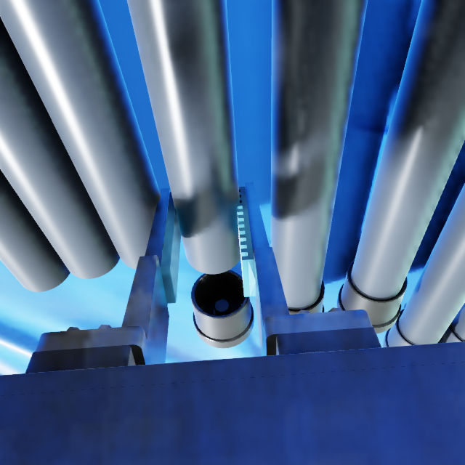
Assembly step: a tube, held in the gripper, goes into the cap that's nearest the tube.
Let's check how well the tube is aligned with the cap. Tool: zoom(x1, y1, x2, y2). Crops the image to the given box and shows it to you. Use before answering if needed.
zoom(110, 80, 400, 370)
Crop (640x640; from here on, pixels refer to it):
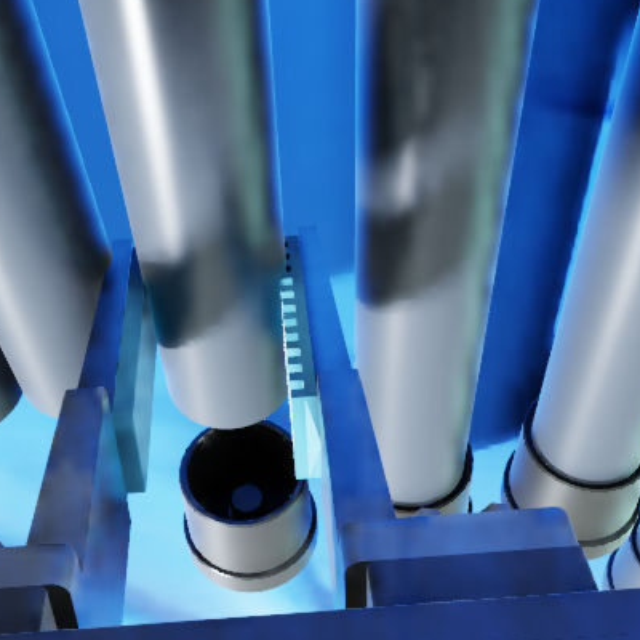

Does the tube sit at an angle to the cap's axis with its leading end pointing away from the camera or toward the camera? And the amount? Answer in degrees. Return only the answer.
0°

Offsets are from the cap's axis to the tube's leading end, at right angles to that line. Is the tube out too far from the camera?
No

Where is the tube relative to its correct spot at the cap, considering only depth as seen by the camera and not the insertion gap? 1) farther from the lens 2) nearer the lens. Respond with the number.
2

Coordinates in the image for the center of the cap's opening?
(242, 469)

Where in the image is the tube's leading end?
(230, 377)

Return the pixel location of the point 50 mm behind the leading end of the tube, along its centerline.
(203, 197)

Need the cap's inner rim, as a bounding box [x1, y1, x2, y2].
[187, 422, 297, 518]

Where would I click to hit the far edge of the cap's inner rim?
(235, 422)

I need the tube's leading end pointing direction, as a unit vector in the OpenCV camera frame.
[0.06, 0.61, 0.79]

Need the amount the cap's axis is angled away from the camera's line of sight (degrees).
31°

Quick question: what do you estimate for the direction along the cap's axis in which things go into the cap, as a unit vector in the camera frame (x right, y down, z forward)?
[0.06, 0.61, 0.79]

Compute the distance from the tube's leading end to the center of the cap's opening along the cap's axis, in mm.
38 mm

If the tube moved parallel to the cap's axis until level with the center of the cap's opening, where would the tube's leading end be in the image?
(245, 475)

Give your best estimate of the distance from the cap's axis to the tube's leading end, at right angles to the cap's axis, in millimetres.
2 mm
